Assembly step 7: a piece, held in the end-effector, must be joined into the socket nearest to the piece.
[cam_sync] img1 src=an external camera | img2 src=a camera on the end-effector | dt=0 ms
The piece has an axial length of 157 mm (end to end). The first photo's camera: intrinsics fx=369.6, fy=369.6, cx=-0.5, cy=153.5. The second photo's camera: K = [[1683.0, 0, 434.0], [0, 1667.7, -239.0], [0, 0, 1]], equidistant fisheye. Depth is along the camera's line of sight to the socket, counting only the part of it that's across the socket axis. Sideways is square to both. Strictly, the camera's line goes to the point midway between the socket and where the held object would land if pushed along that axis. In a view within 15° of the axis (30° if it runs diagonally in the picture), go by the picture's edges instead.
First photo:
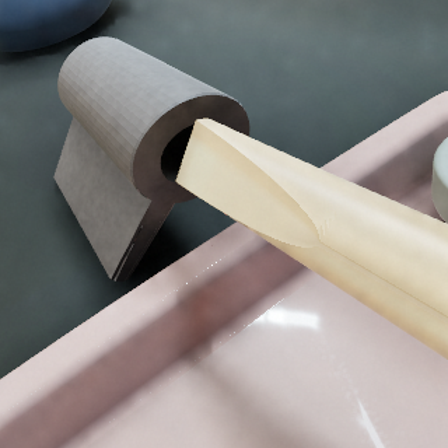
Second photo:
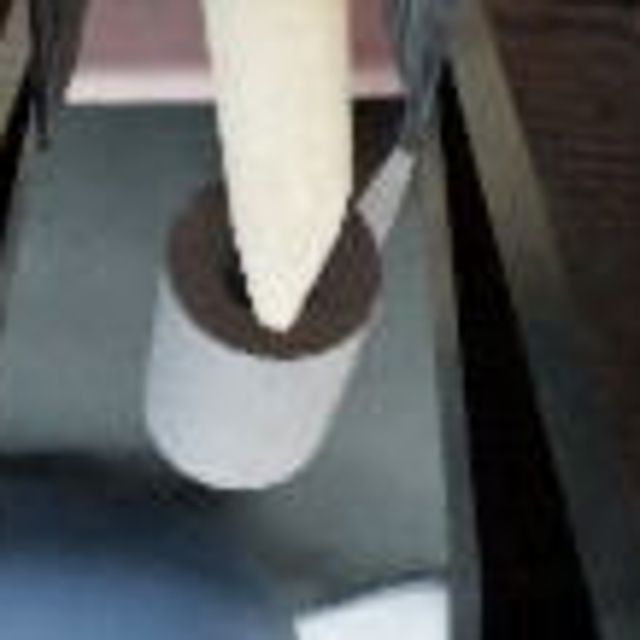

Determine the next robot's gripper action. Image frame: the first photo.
Tilt the piece's rear end 7.9° toward the bottom of the picture and 5.0° toward the viewer, pivoting on its leading end. Shift the piece 4 mm away from the viewer. Then push it straight in.
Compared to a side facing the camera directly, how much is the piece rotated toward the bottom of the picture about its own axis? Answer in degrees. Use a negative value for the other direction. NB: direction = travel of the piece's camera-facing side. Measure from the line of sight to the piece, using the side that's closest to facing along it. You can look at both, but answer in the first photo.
23.8
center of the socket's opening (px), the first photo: [191, 153]
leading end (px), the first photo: [190, 150]
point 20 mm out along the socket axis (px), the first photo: [272, 217]
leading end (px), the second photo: [297, 280]
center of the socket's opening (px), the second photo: [275, 262]
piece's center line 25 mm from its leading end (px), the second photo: [288, 175]
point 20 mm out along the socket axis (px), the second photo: [297, 180]
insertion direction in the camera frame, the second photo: [-0.20, 0.68, 0.71]
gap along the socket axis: 3 mm
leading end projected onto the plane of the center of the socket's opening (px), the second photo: [293, 293]
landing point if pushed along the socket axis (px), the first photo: [180, 142]
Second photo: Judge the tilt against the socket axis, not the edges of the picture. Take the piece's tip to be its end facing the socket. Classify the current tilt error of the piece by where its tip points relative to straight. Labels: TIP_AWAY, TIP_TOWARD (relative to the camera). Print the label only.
TIP_AWAY
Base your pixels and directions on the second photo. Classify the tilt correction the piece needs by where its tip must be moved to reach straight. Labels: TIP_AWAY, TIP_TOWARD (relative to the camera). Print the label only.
TIP_TOWARD
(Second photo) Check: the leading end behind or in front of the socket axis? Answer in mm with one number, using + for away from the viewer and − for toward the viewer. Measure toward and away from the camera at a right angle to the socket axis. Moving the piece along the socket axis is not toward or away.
-3
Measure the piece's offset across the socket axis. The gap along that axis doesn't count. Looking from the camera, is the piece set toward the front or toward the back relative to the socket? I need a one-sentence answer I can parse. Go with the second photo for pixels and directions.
It is set toward the front.
